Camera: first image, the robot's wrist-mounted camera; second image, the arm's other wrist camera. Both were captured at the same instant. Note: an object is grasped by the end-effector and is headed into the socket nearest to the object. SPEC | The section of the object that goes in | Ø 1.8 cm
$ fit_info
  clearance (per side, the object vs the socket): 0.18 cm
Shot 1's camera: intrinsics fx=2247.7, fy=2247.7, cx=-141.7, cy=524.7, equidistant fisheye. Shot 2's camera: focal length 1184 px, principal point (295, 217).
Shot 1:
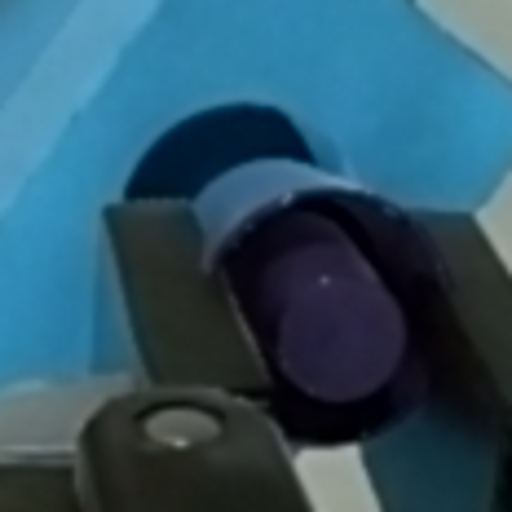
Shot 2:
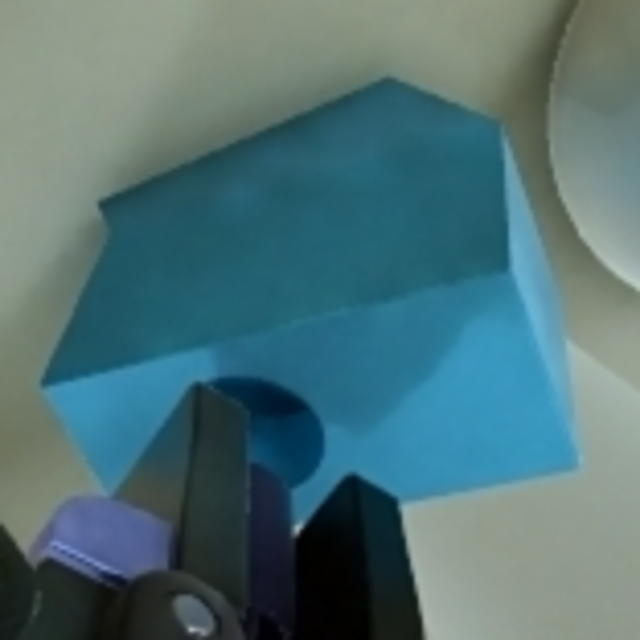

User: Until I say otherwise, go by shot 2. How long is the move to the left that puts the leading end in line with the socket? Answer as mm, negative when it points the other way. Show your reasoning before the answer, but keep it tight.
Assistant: Leading end at (233, 502), socket at (246, 438)
Gap along the axis ≈ 12.0 mm
Pushed straight in, it lands at (247, 438)
Its miss has a component of 1.3 px to the right
Scale that way ≈ 7.34 px/mm
Offset = 1.3 / 7.34 = 0.2 mm
Answer: 0.2
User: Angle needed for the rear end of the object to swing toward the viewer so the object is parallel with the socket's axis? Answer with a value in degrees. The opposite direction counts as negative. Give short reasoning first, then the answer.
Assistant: If it were straight, the object would be seen about 46° from end-on
It's seen about 45° from end-on
Its rear end leans 46 - 45 = 1° toward the viewer, so its leading end points away from the viewer
Answer: -1
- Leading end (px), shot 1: (271, 254)
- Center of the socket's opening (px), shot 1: (243, 230)
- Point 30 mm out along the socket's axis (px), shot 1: (325, 293)
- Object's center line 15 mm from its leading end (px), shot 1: (306, 296)
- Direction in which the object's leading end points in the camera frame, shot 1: [0.01, -0.32, 0.95]
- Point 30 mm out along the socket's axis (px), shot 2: (206, 616)
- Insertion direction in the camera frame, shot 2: [0.12, -0.52, 0.85]
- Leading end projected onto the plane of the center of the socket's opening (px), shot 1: (241, 231)
